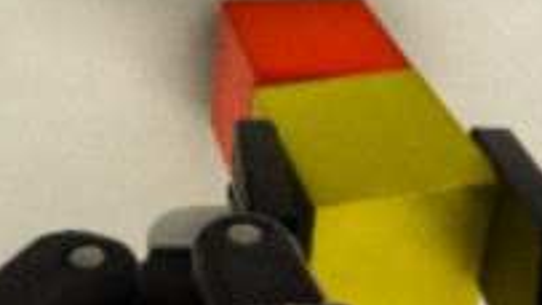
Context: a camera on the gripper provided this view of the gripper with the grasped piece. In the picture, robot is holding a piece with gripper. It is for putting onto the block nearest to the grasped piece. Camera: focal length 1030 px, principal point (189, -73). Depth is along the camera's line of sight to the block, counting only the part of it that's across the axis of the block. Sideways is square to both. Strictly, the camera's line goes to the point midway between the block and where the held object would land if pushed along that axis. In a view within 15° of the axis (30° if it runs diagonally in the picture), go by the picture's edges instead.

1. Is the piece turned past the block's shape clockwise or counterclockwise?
counterclockwise
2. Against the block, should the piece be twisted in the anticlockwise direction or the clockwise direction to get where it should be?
clockwise
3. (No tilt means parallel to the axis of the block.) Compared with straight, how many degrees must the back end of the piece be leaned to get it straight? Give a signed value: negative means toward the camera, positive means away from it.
-3.8°
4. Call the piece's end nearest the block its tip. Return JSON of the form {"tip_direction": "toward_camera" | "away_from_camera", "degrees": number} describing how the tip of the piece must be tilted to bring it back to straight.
{"tip_direction": "away_from_camera", "degrees": 3.8}
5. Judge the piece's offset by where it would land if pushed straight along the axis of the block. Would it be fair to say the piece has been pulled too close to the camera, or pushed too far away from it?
pulled
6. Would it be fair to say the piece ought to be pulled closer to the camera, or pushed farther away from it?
pushed
